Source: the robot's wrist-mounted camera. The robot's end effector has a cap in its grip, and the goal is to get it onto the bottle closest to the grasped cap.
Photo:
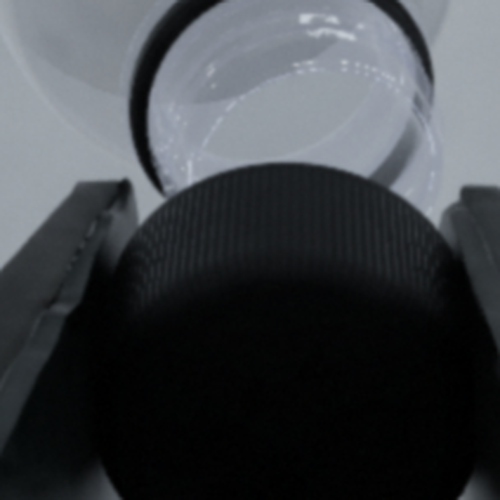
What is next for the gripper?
Tilt the cap's rear end 11° right and 4° farther from the camera, pivoting on its leading end. Shift the cap 6 mm right and 1 mm closer to the camera. Then slide it straight on.
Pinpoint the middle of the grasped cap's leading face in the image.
(288, 319)
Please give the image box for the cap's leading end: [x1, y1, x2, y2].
[107, 161, 469, 465]
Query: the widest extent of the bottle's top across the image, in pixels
271 px
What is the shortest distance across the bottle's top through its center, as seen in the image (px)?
229 px
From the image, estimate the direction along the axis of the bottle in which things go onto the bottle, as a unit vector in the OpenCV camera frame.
[-0.17, -0.35, 0.92]
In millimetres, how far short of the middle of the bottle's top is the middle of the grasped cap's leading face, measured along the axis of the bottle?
16 mm
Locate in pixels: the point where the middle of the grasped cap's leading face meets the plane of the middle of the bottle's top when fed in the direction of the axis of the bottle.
(254, 216)
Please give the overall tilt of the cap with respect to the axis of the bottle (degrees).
12°
